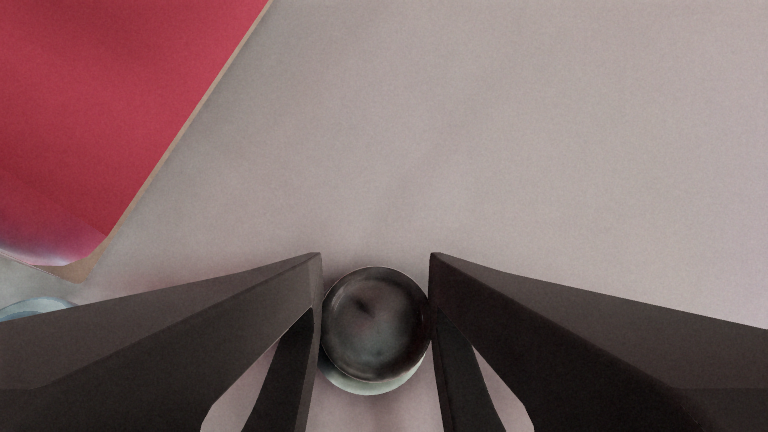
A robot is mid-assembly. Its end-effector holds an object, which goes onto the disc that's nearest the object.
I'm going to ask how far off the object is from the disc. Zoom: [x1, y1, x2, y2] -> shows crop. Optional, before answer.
[270, 180, 490, 400]
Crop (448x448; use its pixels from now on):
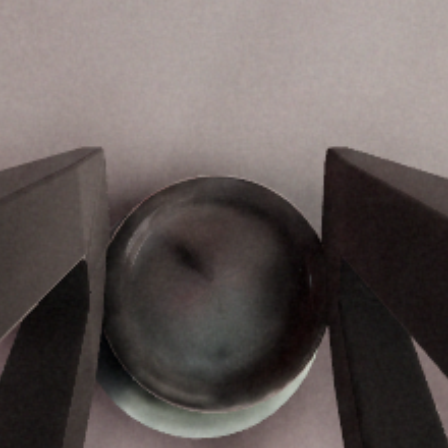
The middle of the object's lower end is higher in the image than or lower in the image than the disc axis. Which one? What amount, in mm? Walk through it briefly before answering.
Leading end at [215, 290], disc at [201, 302]
Gap along the axis ≈ 3.7 mm
Pushed straight on, it lands at [215, 296]
Its miss has a component of 6.4 px up in the image
Scale that way ≈ 8.43 px/mm
Offset = 6.4 / 8.43 = 0.8 mm
Answer: higher, 0.8 mm
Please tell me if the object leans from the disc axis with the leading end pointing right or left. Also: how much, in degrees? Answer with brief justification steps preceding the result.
Leading end at [215, 290]
10 mm back along its center line: [214, 267]
If it were straight, that would be at [215, 271]
The difference has a component of 0.9 px left
At about 9.4 px/mm, that's 0.9 / 9.4 = 0.1 mm
Its rear end leans asin(0.1 / 10) = 1° that way, so its leading end points right
Answer: right, 1°
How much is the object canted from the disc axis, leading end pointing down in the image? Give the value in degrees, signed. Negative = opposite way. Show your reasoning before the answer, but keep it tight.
Leading end at [215, 290]
10 mm back along its center line: [214, 267]
If it were straight, that would be at [215, 271]
The difference has a component of 3.6 px up in the image
At about 9.43 px/mm, that's 3.6 / 9.43 = 0.4 mm
Its rear end leans asin(0.4 / 10) = 2° that way, so its leading end points down in the image
Answer: 2
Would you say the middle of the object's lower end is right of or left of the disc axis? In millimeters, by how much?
right, 1.8 mm
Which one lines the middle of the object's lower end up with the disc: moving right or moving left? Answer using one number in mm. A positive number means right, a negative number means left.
-1.8
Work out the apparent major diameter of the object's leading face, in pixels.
232 px
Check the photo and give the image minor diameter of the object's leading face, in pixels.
228 px
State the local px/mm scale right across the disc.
8.3
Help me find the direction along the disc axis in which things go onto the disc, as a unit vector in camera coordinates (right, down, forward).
[-0.01, 0.43, 0.90]
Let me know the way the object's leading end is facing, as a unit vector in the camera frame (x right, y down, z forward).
[0.00, 0.47, 0.88]
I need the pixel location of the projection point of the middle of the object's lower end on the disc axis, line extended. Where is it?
[200, 296]
